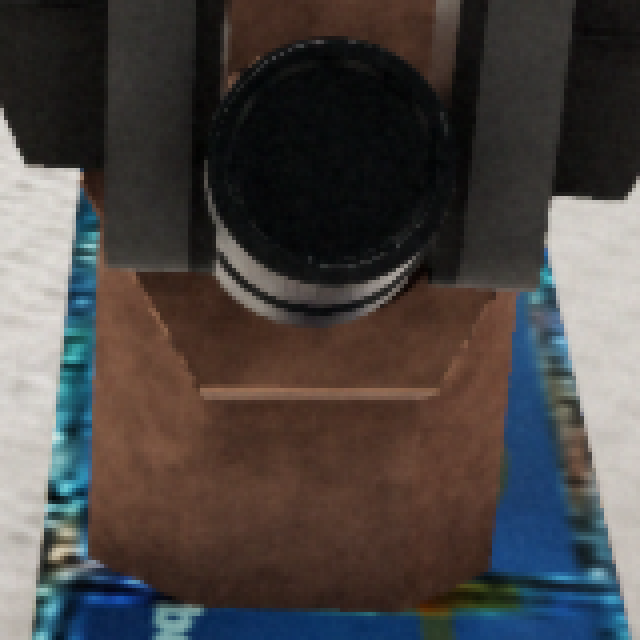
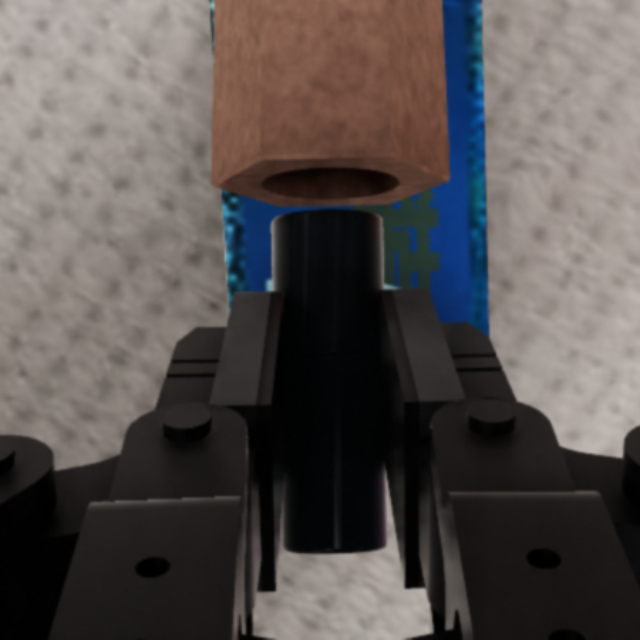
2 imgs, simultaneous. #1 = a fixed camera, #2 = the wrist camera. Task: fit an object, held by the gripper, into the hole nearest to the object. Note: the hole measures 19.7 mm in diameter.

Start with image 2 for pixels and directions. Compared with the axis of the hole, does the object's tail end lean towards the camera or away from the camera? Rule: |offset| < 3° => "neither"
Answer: neither

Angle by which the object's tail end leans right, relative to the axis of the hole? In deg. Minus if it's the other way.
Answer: 1

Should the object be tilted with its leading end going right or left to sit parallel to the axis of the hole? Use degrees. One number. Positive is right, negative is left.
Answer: 1

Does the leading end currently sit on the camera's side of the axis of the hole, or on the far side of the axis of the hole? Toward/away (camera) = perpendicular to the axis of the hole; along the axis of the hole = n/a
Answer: far side

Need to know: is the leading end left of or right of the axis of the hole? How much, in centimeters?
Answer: 0.06 cm left

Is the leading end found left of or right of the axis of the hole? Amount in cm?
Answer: 0.06 cm left
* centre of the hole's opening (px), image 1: [320, 183]
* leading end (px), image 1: [311, 212]
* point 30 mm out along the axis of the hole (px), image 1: [329, 141]
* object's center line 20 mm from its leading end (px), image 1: [320, 192]
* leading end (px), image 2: [326, 219]
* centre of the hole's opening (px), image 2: [330, 184]
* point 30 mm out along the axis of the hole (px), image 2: [333, 401]
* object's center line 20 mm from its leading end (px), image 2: [330, 362]
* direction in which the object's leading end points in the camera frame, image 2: [-0.02, -0.95, 0.30]
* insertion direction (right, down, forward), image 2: [-0.01, -0.95, 0.31]
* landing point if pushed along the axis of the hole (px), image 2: [326, 188]
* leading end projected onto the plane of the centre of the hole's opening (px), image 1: [310, 217]

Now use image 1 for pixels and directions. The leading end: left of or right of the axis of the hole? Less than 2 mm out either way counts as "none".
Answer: none
